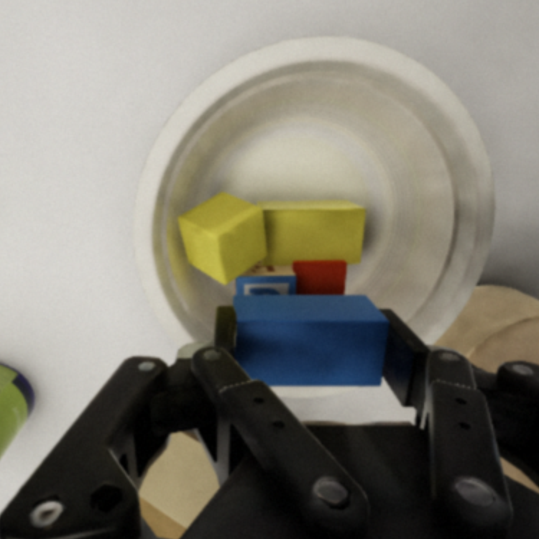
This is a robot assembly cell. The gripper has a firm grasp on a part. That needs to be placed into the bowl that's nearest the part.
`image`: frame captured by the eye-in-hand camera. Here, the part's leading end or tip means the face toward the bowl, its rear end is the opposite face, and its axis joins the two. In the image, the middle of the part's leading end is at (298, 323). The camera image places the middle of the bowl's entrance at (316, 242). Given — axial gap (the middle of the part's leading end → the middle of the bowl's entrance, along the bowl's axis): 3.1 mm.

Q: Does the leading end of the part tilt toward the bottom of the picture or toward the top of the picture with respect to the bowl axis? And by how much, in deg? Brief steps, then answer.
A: Leading end at (298, 323)
20 mm back along its center line: (305, 344)
If it were straight, that would be at (308, 344)
The difference has a component of 0.2 px toward the bottom of the picture
At about 2.25 px/mm, that's 0.2 / 2.25 = 0.1 mm
Its rear end leans asin(0.1 / 20) = 0° that way
So: 0 degrees

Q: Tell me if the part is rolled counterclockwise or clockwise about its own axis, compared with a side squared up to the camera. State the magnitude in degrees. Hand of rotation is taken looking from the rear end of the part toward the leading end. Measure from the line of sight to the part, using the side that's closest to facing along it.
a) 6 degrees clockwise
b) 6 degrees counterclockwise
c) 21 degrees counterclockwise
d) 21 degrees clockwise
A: d

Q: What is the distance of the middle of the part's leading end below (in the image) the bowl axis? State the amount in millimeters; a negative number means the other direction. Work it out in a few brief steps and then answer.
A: Leading end at (298, 323), bowl at (316, 242)
Gap along the axis ≈ 3.1 mm
Pushed straight in, it lands at (296, 321)
Its miss has a component of 78.1 px toward the bottom of the picture
Scale that way ≈ 2.15 px/mm
Offset = 78.1 / 2.15 = 36.3 mm
So: 36.3
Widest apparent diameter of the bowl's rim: 336 px
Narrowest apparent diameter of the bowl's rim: 311 px
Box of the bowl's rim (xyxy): [153, 61, 475, 383]
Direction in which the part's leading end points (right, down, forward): [0.00, -0.32, 0.95]
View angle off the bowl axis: 19 degrees
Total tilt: 3 degrees
